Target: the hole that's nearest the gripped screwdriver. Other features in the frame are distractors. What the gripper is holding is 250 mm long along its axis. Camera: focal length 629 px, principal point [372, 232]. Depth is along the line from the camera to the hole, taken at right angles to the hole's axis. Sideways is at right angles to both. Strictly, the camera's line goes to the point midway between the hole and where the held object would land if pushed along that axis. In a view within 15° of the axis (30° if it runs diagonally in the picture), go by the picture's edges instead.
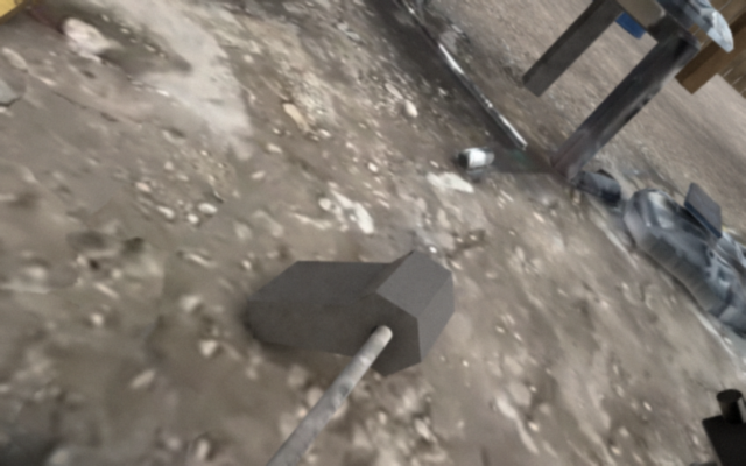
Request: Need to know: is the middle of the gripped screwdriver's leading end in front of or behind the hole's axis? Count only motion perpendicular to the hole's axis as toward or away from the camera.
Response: in front
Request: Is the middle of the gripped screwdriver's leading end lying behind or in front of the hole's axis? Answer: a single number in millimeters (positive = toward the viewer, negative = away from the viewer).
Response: 5.2
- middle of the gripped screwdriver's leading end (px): [384, 333]
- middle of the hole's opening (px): [380, 335]
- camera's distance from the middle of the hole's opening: 31.9 cm
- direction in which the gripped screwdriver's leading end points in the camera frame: [0.39, -0.33, 0.86]
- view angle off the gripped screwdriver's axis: 37 deg
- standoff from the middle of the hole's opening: 3.2 mm
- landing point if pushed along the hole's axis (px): [386, 330]
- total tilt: 0 deg
